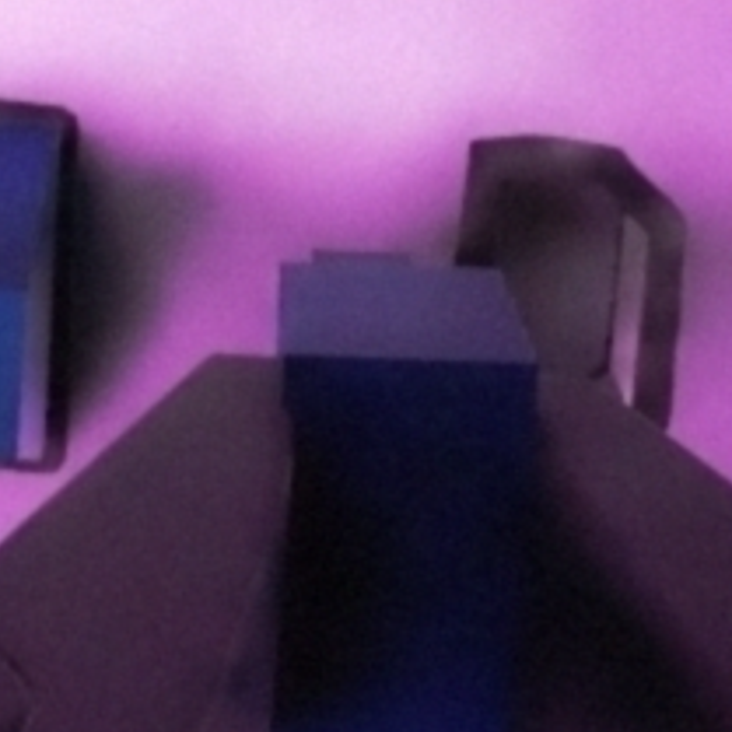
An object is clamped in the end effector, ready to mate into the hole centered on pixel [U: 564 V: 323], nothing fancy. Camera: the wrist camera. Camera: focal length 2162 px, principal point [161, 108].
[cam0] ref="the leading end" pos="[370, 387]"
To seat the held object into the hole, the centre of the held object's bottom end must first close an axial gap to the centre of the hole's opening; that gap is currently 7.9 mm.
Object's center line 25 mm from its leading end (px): [397, 558]
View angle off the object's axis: 19 deg
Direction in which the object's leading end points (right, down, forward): [0.04, -0.20, 0.98]
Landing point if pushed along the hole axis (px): [363, 345]

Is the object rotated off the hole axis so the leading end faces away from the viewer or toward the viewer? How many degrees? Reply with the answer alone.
Away, 1 deg

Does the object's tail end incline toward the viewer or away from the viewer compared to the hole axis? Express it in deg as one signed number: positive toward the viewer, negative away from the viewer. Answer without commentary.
1
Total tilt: 1 deg
